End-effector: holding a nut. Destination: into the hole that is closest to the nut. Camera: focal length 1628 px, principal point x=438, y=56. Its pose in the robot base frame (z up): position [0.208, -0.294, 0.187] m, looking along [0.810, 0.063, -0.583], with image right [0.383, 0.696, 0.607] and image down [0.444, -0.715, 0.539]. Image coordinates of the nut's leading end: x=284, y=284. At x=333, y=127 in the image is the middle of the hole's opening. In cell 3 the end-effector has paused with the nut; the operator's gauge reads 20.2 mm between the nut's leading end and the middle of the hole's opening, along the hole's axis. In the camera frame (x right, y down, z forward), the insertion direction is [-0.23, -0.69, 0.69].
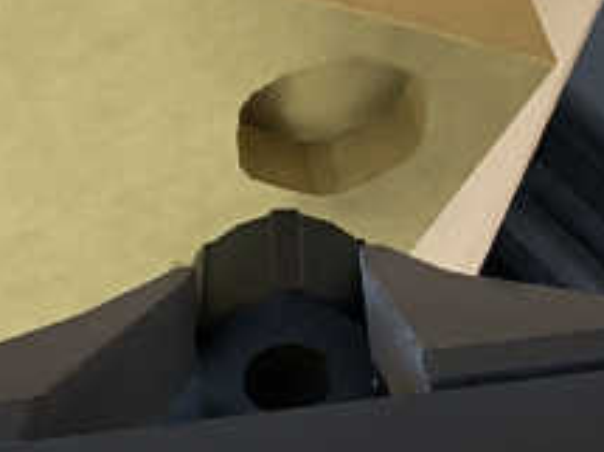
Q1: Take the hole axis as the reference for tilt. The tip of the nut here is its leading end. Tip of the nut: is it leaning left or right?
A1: Right.
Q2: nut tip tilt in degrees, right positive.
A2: 5
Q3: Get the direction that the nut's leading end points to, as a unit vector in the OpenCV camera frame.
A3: [-0.11, -0.49, 0.86]
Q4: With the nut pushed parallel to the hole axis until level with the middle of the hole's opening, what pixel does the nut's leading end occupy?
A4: x=255, y=150
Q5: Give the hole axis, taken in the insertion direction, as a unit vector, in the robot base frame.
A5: [0.16, 0.37, -0.91]
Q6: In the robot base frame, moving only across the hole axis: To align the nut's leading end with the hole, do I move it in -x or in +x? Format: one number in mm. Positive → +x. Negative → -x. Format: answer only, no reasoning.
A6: 2.7
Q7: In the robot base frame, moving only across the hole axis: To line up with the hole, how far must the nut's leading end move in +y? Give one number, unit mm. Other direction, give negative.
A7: 8.3
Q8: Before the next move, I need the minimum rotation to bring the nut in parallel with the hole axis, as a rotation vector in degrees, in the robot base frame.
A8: [1, 15, 6]
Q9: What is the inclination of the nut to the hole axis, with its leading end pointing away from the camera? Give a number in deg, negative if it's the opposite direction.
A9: 16
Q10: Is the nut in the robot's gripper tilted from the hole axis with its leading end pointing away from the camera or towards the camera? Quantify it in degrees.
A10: away, 16°
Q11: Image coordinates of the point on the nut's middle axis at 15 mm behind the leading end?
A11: x=288, y=374
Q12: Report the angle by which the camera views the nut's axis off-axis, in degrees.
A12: 37°
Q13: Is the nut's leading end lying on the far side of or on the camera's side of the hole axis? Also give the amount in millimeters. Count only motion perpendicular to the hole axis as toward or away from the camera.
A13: far side, 0.7 mm
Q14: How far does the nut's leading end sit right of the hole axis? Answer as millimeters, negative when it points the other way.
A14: -9.5
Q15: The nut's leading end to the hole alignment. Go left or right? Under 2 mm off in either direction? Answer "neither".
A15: right
